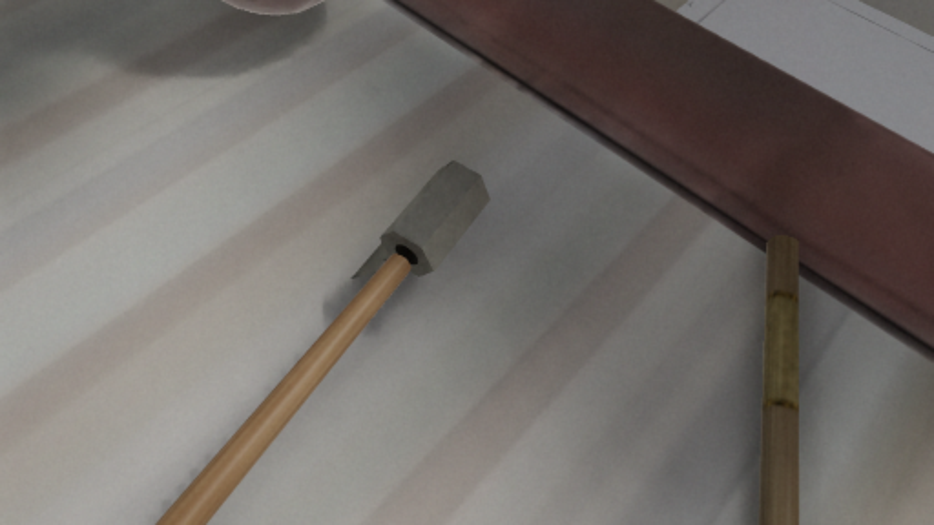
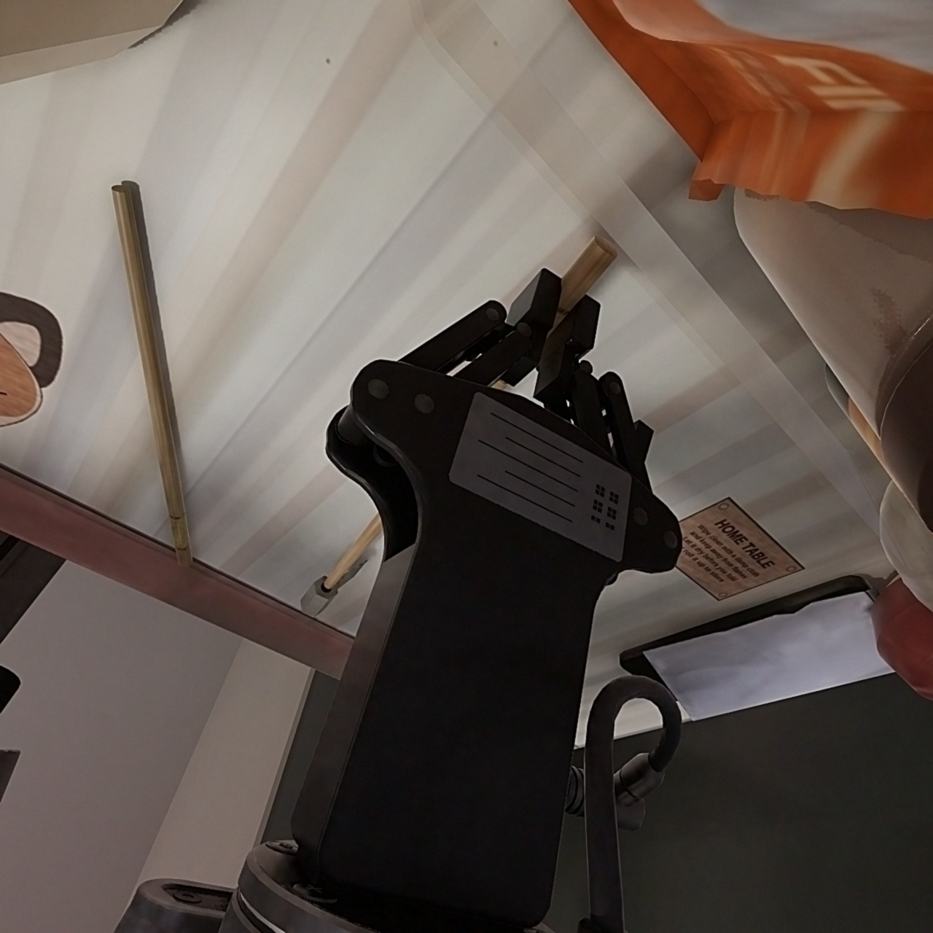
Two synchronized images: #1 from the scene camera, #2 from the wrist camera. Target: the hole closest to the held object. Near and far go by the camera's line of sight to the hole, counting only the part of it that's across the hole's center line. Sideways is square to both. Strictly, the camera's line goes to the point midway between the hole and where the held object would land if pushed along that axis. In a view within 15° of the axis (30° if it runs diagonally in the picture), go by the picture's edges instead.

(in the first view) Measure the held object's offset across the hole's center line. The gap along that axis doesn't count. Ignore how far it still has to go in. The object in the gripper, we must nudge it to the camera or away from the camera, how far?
To the camera, 1.5 mm.

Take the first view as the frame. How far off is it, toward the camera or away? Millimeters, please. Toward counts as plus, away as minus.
-1.5 mm

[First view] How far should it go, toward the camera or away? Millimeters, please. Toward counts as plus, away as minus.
+1.5 mm

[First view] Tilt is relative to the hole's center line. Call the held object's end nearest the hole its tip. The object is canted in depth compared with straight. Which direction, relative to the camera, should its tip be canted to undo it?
Toward the camera

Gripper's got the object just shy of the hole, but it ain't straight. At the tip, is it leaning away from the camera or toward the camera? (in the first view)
Away

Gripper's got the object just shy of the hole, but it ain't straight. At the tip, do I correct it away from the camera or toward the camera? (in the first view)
Toward
